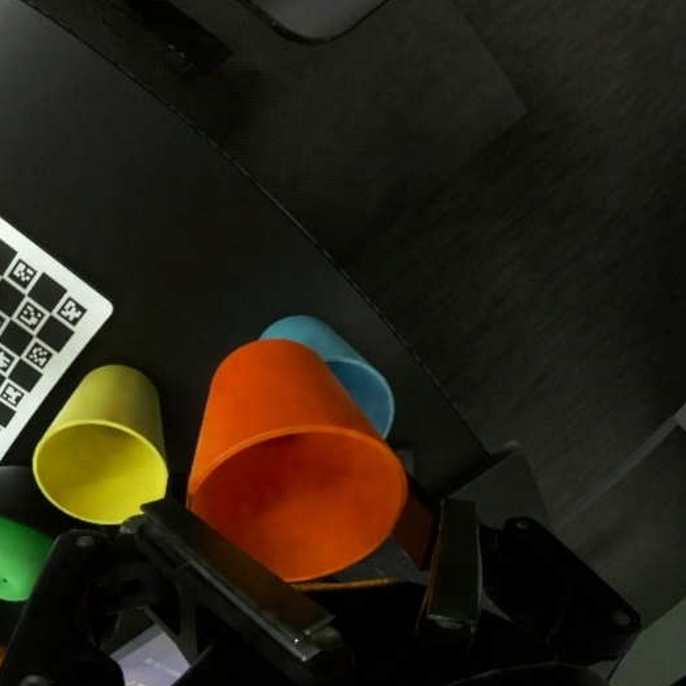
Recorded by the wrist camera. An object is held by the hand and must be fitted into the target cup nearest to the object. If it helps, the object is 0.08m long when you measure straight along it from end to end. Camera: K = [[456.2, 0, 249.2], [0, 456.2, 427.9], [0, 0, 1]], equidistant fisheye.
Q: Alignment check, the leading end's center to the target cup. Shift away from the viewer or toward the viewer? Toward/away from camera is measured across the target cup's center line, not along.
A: Away

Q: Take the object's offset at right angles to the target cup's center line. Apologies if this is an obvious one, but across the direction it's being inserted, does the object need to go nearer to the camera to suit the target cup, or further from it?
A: further

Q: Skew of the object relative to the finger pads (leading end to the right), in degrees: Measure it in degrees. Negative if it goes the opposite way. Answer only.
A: 0

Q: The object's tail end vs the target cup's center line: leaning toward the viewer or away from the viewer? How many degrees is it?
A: 0°

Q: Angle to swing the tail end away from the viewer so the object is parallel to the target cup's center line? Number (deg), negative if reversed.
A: 0
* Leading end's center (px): (271, 391)
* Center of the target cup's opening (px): (324, 423)
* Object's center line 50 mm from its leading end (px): (286, 460)
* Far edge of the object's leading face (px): (287, 436)
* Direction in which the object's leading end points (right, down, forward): [-0.08, -0.60, 0.80]
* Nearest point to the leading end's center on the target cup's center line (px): (327, 428)
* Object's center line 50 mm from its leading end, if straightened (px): (288, 458)
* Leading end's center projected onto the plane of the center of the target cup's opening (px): (269, 386)
